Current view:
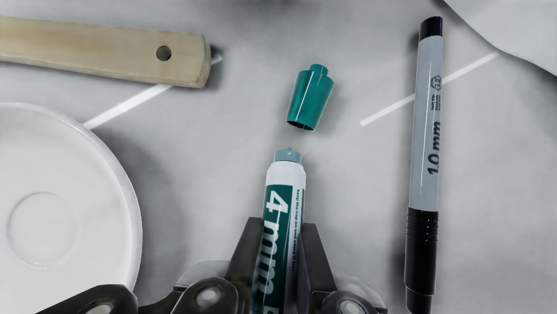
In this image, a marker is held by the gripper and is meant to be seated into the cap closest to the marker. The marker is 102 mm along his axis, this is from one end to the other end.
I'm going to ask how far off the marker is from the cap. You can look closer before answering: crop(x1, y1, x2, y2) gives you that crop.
crop(220, 80, 370, 230)
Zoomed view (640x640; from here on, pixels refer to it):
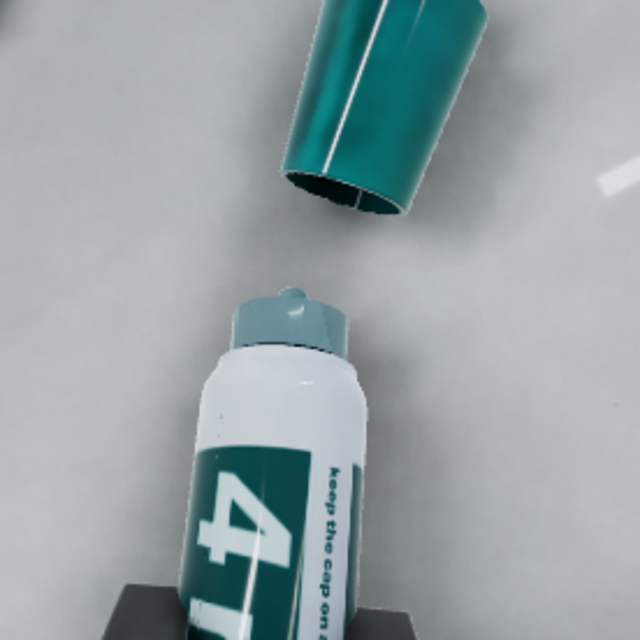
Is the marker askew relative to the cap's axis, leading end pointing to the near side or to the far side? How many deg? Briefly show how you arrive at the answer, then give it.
If it were straight, the marker would be seen about 87° from end-on
It's seen about 67° from end-on
Its back end leans 87 - 67 = 20° to the near side, so its leading end points to the far side
=> Far side, 20°
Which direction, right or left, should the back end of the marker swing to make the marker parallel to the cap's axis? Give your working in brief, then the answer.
Leading end at x=293, y=287
30 mm back along its center line: x=269, y=567
If it were straight, that would be at x=207, y=544
The difference has a component of 62.6 px right
At about 9.57 px/mm, that's 62.6 / 9.57 = 6.5 mm
Its back end leans asin(6.5 / 30) = 13° that way, so its leading end points left
=> Left
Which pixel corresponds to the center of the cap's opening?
x=342, y=194
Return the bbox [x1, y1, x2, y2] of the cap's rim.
[286, 172, 401, 214]
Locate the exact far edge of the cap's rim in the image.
x=339, y=203
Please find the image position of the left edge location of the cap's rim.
x=285, y=175
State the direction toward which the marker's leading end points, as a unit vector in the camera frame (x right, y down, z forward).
[0.10, -0.93, 0.35]
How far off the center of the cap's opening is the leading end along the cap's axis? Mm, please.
11.4 mm
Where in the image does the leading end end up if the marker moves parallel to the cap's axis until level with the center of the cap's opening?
x=326, y=189
